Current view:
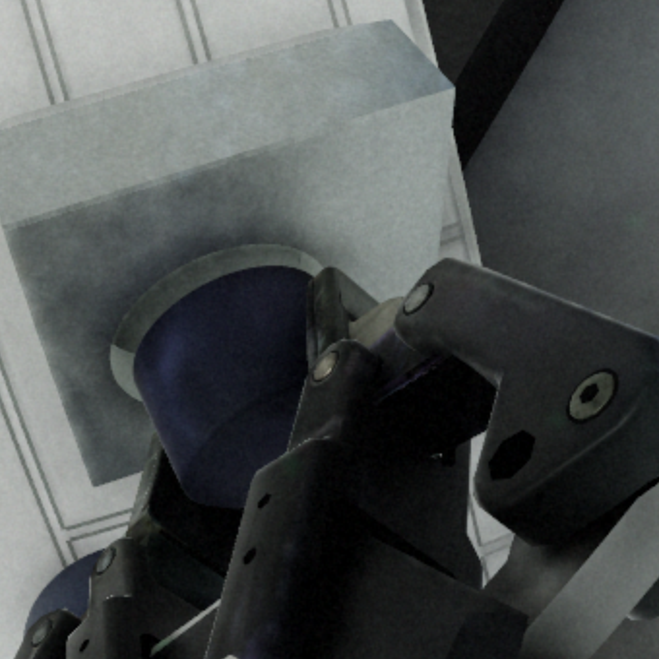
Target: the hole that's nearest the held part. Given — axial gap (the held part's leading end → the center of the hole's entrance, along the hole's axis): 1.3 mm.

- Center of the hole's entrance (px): (224, 332)
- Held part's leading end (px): (230, 338)
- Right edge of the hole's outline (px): (329, 280)
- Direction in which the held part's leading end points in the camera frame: [-0.40, -0.62, 0.67]
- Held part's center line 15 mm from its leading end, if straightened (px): (258, 394)
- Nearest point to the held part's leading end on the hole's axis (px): (226, 337)
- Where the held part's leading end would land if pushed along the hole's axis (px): (228, 334)

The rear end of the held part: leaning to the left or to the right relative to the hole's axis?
Right

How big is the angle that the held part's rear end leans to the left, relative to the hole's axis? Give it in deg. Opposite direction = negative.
-2

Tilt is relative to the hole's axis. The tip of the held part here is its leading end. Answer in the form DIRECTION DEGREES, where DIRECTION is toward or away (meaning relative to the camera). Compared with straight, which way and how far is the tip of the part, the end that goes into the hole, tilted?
toward 3
